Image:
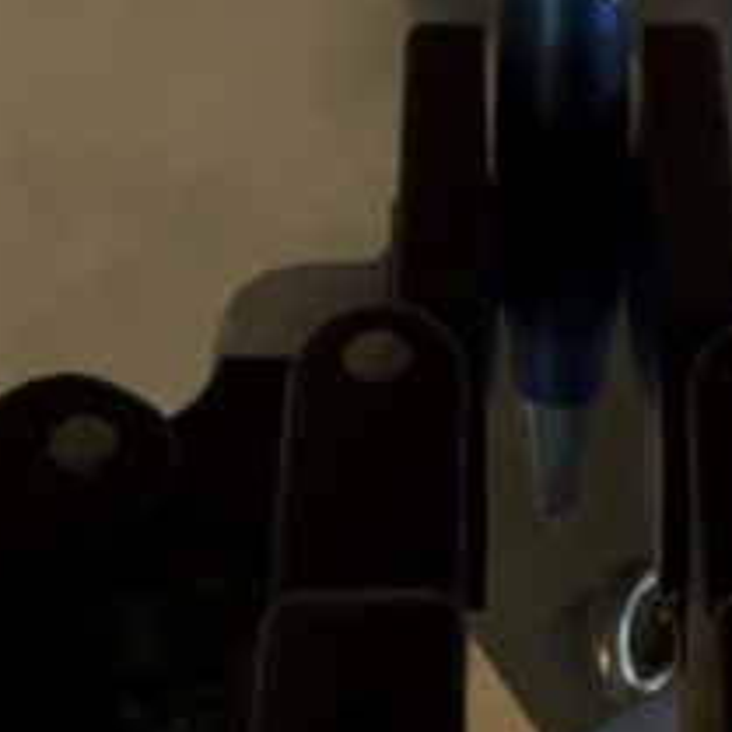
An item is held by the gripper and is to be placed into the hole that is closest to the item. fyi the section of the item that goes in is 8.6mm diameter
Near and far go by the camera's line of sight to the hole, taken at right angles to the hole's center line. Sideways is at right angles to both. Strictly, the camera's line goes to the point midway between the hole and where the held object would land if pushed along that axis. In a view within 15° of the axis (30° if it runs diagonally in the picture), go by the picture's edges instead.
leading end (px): (557, 516)
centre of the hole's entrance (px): (596, 631)
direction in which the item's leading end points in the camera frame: [0.01, 0.89, 0.45]
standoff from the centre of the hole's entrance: 7.8 mm
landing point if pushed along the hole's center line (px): (592, 571)
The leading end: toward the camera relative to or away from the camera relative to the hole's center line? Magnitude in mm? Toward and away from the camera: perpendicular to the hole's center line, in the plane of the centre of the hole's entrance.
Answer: 6.4 mm away
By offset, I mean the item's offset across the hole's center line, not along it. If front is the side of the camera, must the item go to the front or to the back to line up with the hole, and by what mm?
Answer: To the front, 6.4 mm.
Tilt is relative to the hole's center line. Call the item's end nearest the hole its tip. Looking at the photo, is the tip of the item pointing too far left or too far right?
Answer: It's pointing too far left.
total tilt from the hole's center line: 26°
